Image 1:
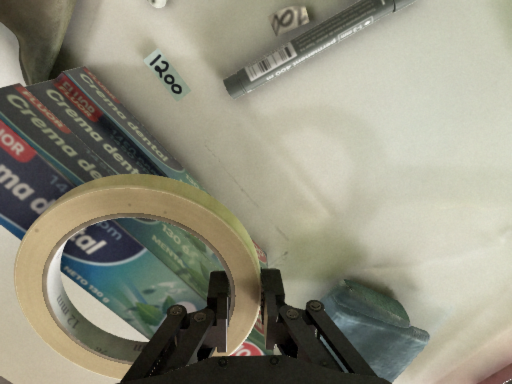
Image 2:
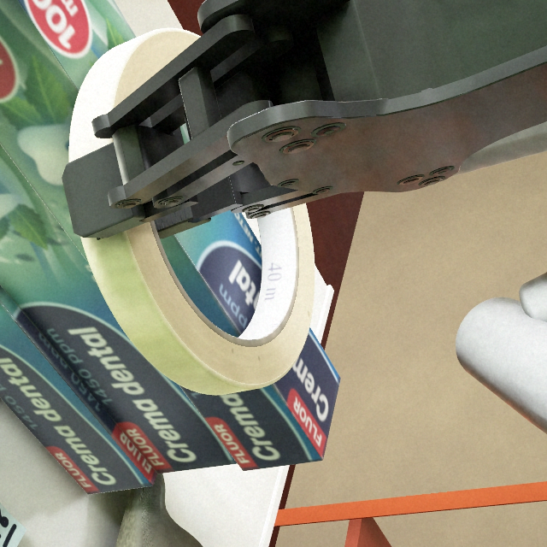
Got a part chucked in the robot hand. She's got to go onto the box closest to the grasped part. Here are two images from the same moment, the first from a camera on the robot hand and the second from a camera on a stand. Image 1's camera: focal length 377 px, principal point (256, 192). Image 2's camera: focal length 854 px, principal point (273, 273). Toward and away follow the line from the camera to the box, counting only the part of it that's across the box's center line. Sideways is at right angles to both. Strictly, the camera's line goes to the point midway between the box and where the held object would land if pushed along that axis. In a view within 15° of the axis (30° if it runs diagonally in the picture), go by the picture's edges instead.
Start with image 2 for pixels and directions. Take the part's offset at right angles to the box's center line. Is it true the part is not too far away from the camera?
Yes

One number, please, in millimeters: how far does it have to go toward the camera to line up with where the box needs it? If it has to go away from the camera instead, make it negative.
-12.2 mm

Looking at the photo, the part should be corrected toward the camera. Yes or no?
No

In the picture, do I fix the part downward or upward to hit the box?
Fix it downward in the picture.
